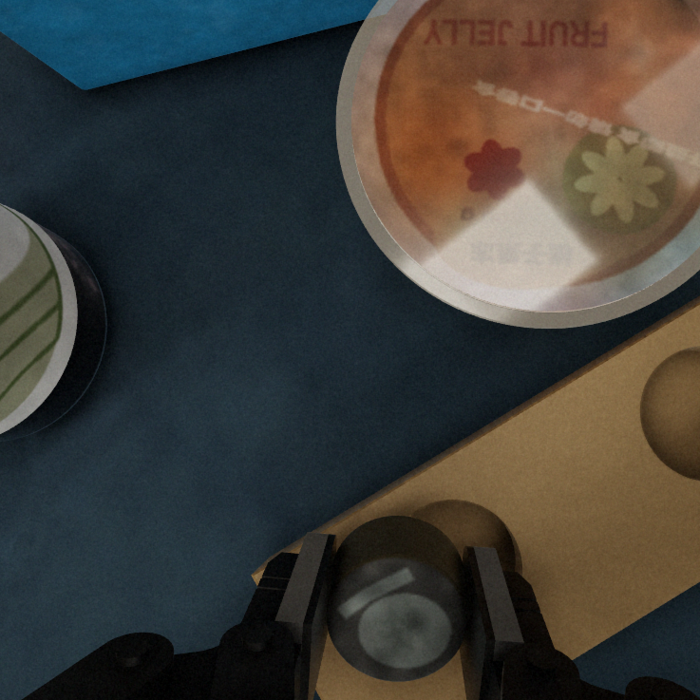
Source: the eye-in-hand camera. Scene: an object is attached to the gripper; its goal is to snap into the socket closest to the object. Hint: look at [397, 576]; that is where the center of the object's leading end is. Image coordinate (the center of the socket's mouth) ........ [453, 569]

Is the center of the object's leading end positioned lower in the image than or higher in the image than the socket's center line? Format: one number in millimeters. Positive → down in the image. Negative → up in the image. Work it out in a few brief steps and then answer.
Leading end at [397, 576], socket at [453, 569]
Gap along the axis ≈ 14.5 mm
Pushed straight in, it lands at [398, 562]
Its miss has a component of 5.6 px up in the image
Scale that way ≈ 4.02 px/mm
Offset = 5.6 / 4.02 = 1.4 mm
Answer: -1.4

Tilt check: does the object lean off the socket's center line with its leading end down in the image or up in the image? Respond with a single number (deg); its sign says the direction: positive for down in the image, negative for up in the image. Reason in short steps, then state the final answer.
Leading end at [397, 576]
10 mm back along its center line: [396, 601]
If it were straight, that would be at [396, 587]
The difference has a component of 13.9 px down in the image
At about 4.74 px/mm, that's 13.9 / 4.74 = 2.9 mm
Its tail end leans asin(2.9 / 10) = 17° that way, so its leading end points up in the image
Answer: -17
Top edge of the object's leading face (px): [397, 514]
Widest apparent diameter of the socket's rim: 141 px
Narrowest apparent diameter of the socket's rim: 136 px
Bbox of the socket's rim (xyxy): [385, 499, 522, 639]
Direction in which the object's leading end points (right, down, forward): [0.04, -0.21, 0.98]
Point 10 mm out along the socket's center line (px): [456, 578]
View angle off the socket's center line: 13°
